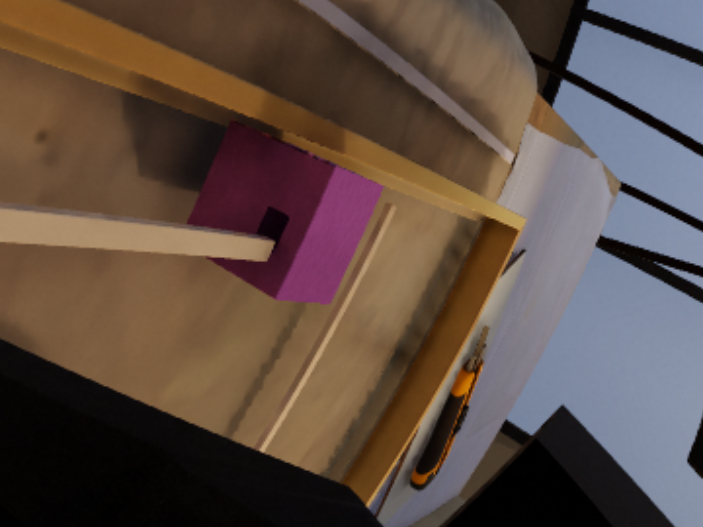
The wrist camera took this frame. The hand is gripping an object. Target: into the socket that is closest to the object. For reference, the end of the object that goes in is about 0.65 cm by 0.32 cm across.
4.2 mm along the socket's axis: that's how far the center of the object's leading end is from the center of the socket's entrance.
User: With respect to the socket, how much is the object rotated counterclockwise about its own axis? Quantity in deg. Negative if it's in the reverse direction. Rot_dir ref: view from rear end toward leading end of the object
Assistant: +0.5

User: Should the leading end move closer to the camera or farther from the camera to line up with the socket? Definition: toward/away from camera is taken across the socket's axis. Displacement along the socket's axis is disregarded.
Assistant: Farther

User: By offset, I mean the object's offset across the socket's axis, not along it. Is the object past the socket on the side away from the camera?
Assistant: No

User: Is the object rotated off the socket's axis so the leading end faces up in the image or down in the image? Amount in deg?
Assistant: Up, 3.4 degrees

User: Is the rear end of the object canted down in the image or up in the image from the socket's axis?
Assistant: Down

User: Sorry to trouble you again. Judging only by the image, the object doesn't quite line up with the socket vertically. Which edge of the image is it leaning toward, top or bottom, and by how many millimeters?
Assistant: Bottom, 5.0 mm

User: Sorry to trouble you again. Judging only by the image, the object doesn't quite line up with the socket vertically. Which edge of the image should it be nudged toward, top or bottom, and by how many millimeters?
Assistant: Top, 5.0 mm

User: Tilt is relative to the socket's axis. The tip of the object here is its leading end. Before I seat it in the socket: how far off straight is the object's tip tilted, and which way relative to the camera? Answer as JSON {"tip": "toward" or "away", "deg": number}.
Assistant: {"tip": "away", "deg": 4.3}

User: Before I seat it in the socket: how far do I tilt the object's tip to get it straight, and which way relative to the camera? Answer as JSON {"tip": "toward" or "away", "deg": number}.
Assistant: {"tip": "toward", "deg": 4.3}

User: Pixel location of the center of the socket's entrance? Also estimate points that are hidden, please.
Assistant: (270, 229)

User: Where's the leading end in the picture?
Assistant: (266, 249)

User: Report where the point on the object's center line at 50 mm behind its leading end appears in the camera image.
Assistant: (161, 244)

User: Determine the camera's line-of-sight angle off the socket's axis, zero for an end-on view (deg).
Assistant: 29.6 degrees

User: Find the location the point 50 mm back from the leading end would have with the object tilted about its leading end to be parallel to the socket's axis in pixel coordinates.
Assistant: (149, 227)

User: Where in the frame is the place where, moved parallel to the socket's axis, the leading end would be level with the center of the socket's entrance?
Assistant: (274, 250)
